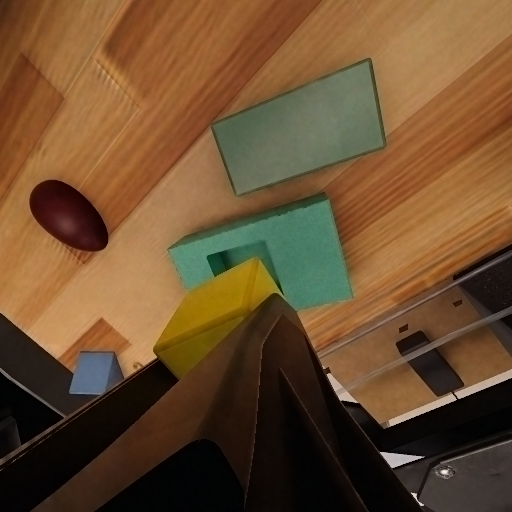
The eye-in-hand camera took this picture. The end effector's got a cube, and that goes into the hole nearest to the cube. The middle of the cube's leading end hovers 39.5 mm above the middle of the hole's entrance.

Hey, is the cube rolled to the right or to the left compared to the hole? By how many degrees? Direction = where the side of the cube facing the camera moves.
12° left

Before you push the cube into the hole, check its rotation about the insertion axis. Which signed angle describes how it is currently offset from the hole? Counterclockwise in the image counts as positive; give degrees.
+12°

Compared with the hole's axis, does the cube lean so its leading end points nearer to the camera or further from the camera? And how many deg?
2° nearer

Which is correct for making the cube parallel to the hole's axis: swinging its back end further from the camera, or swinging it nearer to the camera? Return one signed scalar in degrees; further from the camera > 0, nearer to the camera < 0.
-2

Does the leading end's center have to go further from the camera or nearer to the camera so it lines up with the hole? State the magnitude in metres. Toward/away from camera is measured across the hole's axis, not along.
0.010 m further

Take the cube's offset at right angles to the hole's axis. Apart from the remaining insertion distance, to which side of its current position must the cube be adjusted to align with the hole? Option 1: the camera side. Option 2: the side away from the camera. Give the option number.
2

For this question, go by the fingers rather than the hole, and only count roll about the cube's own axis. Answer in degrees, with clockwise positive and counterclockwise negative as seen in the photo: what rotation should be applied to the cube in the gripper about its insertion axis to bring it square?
-3°

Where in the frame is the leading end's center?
x=244, y=306

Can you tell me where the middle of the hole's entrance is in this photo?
x=245, y=277

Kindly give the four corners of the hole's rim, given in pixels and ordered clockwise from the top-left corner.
x=205, y=255, x=264, y=238, x=285, y=298, x=228, y=310

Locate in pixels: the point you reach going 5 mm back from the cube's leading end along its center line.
x=242, y=315

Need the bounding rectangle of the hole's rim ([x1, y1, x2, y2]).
[205, 238, 285, 310]

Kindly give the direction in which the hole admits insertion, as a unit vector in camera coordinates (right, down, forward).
[0.15, -0.36, 0.92]

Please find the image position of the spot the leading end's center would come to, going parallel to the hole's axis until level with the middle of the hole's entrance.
x=260, y=262

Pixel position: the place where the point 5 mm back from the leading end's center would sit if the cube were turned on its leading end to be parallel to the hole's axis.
x=242, y=314

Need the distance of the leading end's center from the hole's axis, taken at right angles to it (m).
0.011
